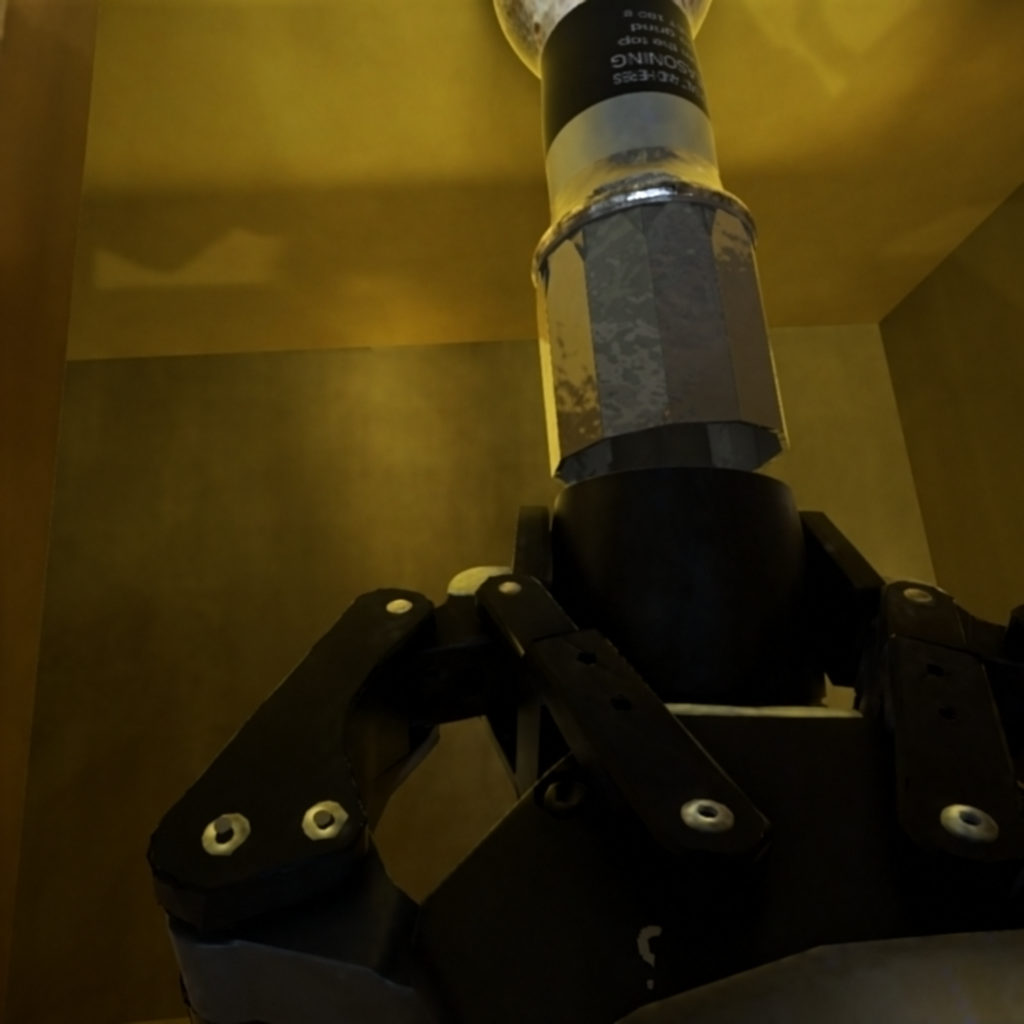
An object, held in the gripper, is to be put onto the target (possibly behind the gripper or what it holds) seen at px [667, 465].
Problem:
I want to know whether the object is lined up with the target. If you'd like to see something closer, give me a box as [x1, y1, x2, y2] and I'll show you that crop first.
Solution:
[470, 320, 870, 720]
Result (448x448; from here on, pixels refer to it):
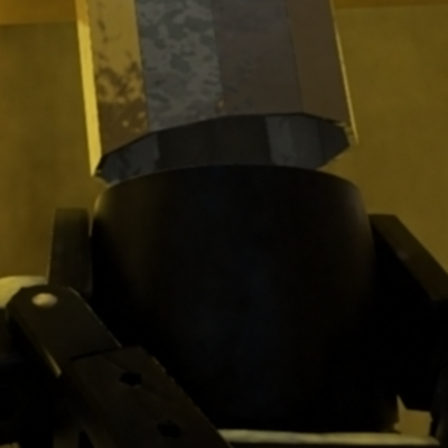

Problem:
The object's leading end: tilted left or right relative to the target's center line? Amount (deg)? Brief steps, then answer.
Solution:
Leading end at (224, 200)
30 mm back along its center line: (229, 353)
If it were straight, that would be at (244, 352)
The difference has a component of 15.8 px left
At about 5.41 px/mm, that's 15.8 / 5.41 = 2.9 mm
Its back end leans asin(2.9 / 30) = 6° that way, so its leading end points right
Final answer: Right, 6°

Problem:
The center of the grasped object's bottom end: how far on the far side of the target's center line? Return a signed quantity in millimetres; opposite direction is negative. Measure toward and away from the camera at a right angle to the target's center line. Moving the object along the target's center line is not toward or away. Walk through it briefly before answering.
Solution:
Leading end at (224, 200), target at (221, 162)
Gap along the axis ≈ 5.8 mm
Pushed straight on, it lands at (220, 172)
Its miss has a component of 9.2 px away from the camera
Scale that way ≈ 1.49 px/mm
Offset = 9.2 / 1.49 = 6.2 mm
Final answer: +6.2

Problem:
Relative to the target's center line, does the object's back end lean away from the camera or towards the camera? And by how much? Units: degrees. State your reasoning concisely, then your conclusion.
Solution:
If it were straight, the object would be seen about 75° from end-on
It's seen about 76° from end-on
Its back end leans 76 - 75 = 1° away from the camera, so its leading end points towards the camera
Final answer: Away, 1°

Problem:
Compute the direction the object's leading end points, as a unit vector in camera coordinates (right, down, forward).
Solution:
[0.02, -0.97, 0.23]

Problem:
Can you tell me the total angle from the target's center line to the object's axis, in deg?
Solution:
6°
